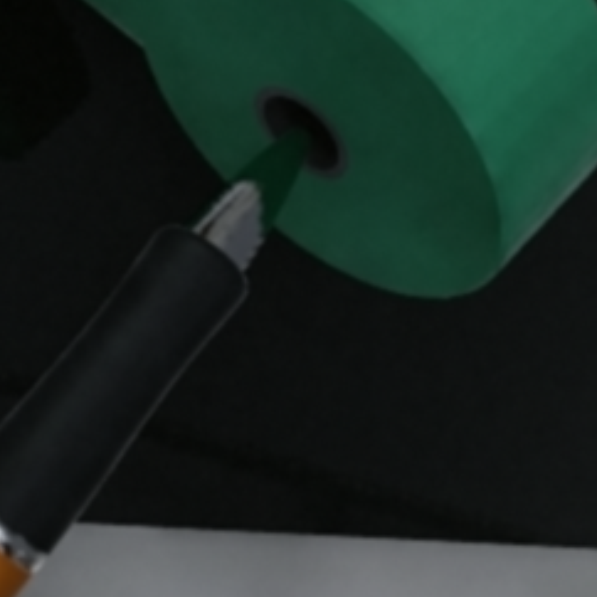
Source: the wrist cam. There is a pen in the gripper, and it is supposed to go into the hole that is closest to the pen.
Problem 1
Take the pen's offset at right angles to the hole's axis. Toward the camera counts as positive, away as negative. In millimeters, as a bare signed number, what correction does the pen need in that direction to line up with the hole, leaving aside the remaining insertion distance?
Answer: -5
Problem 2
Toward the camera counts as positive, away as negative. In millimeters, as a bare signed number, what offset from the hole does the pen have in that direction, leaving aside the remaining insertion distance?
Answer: 5
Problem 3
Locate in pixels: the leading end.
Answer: [303, 134]
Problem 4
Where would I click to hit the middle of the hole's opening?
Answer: [300, 133]
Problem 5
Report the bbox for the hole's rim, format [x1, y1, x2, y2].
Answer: [263, 95, 338, 170]
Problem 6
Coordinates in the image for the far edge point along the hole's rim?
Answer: [284, 148]
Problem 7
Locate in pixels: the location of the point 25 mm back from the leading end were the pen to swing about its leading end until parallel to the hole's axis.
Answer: [147, 286]
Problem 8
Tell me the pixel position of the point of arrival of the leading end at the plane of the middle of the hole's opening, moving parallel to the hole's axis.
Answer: [317, 120]
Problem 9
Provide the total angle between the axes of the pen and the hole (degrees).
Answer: 7
